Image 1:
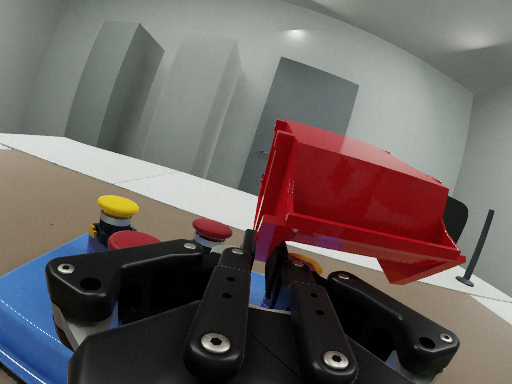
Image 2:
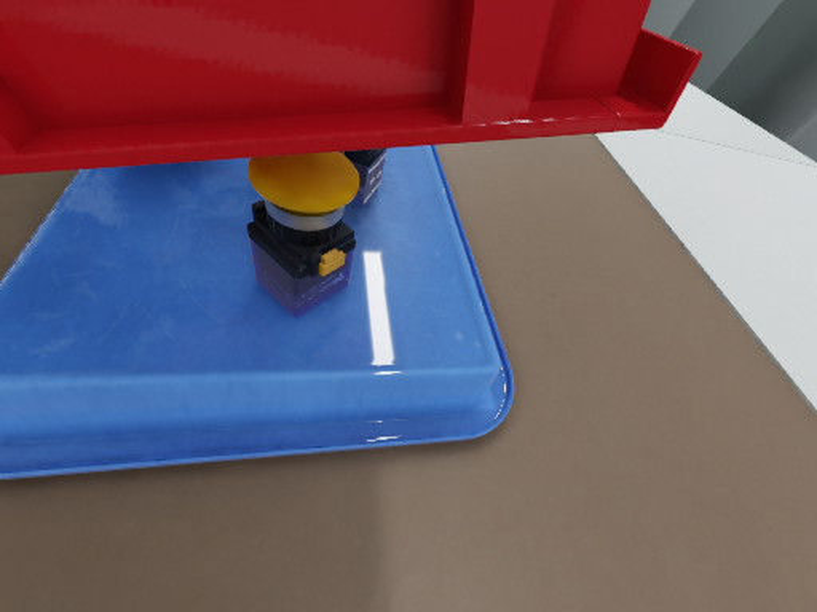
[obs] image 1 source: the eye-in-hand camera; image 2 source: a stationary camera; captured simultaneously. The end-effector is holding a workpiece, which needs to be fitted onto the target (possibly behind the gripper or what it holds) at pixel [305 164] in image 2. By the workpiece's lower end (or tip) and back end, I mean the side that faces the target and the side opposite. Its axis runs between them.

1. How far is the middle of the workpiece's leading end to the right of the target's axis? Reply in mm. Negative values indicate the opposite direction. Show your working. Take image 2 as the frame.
Lower end at (316, 63), target at (305, 164)
Gap along the axis ≈ 33.7 mm
Pushed straight on, it lands at (313, 168)
Its miss has a component of 8.3 px right
Scale that way ≈ 2.88 px/mm
Offset = 8.3 / 2.88 = 2.9 mm
Final answer: +2.9
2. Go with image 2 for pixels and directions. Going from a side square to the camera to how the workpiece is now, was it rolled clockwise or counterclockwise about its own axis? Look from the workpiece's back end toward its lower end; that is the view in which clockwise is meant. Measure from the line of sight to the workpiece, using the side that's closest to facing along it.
clockwise
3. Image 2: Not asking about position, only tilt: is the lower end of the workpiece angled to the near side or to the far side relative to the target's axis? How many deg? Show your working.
If it were straight, the workpiece would be seen about 71° from end-on
It's seen about 76° from end-on
Its back end leans 76 - 71 = 5° to the far side, so its lower end points to the near side
Final answer: 5° to the near side
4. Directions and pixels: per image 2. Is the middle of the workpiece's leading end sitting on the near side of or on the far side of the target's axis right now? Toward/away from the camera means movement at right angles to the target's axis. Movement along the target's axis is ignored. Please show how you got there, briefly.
Image 2: lower end at (316, 63), target at (305, 164)
Image 1: lower end at (318, 225), target at (303, 260)
Let g be the gap along the axis, d the offset away from image 2's camera, and s the offset to the right in image 2
s ≈ 2.9 mm
In image 2 it looks 27.5 mm out along the axis: 0.85 g + 0.53 d - 0.01 s = 27.5
In image 1 it looks 0.7 mm across the axis (right is positive): -0.95 d - 0.32 s = 0.7
Solving: g = 33.5 mm, d = -1.7 mm
Final answer: near side
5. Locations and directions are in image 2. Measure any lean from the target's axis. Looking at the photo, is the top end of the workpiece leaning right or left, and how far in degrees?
Left, 13°
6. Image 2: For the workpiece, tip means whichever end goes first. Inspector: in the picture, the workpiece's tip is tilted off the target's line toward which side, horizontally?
Right
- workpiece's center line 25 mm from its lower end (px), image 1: (327, 199)
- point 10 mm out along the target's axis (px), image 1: (307, 250)
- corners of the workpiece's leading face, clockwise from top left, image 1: (260, 183), (353, 206), (402, 286), (247, 259)
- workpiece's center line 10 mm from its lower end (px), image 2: (308, 18)
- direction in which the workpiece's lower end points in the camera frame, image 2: [0.00, 0.64, 0.77]
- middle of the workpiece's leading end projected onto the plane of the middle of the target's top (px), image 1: (304, 259)
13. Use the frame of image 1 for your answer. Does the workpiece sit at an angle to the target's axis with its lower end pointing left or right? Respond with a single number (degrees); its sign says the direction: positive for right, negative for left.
0
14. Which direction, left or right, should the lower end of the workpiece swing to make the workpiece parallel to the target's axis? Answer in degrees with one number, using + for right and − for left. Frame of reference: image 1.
0
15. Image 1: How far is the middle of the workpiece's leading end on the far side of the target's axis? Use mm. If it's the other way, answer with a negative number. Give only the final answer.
+3.3
